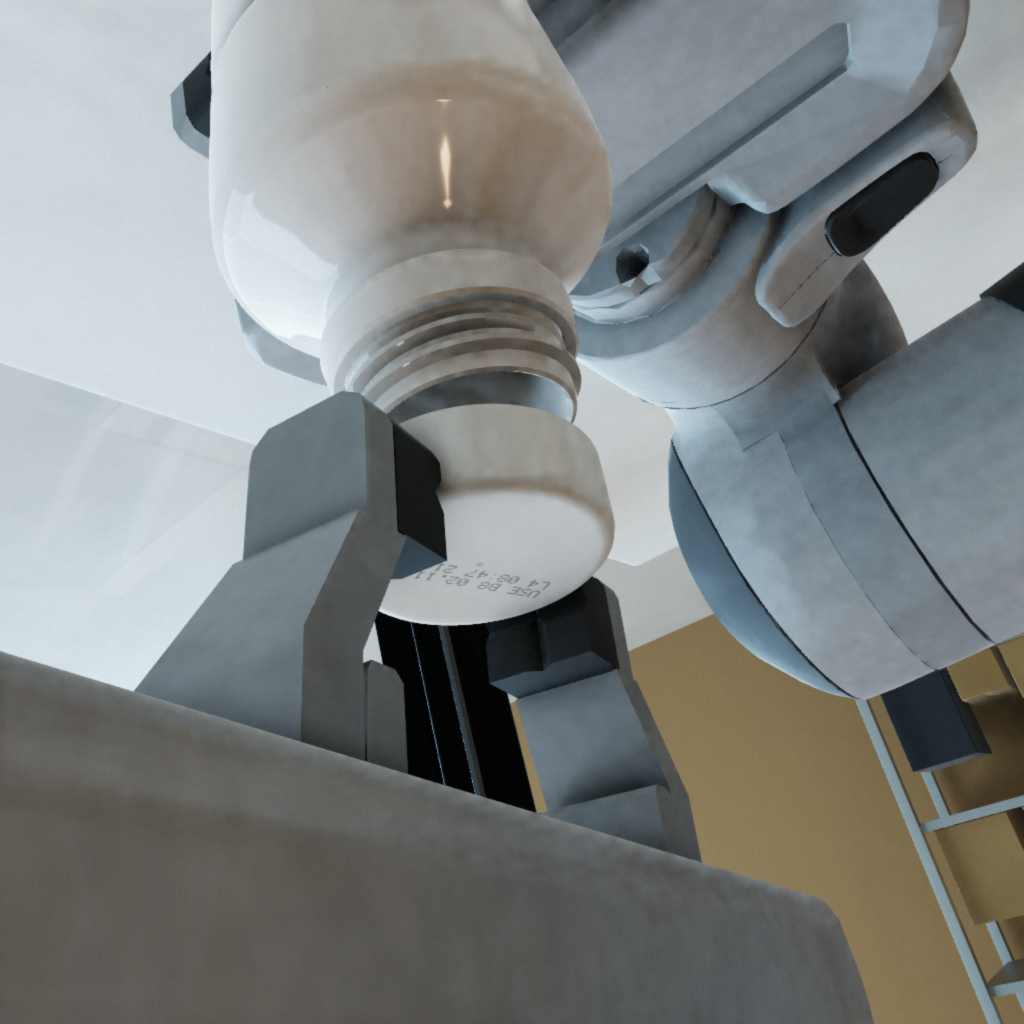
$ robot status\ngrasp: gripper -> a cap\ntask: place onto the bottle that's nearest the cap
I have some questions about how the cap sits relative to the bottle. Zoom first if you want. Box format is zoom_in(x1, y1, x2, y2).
zoom_in(240, 310, 690, 760)
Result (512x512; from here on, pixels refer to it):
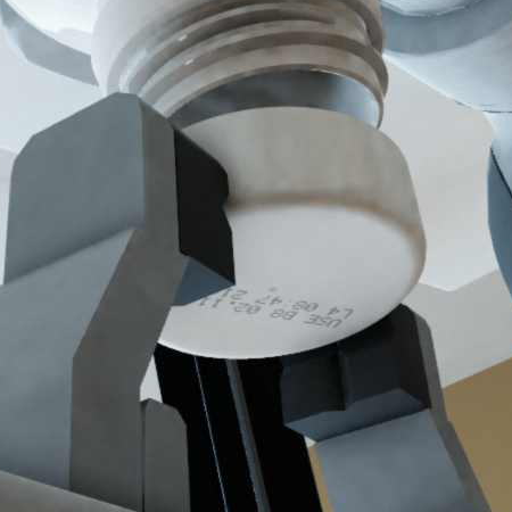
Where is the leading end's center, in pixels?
x=261, y=203
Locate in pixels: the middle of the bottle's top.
x=264, y=140
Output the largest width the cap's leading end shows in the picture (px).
303 px
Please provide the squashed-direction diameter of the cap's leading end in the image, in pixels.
175 px
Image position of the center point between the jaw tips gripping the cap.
x=251, y=229
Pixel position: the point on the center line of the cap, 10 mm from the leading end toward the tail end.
x=272, y=269
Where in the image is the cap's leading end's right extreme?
x=409, y=174
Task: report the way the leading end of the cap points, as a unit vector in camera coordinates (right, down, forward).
[-0.16, -0.82, 0.55]
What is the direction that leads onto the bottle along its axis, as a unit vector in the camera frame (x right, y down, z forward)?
[-0.24, -0.88, 0.42]
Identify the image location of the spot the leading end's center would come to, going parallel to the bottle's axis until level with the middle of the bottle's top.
x=246, y=145
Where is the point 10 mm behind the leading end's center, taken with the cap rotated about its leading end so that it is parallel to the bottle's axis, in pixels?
x=278, y=273
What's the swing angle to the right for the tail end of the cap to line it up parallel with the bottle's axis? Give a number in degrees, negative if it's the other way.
3.7
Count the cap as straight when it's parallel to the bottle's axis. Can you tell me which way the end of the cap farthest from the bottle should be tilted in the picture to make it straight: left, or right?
Right
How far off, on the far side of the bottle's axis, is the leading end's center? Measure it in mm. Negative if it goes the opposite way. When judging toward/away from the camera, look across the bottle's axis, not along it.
0.1
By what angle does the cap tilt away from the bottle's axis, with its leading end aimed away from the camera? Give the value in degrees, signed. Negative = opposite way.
8.3
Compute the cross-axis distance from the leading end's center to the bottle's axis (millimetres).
2.5 mm
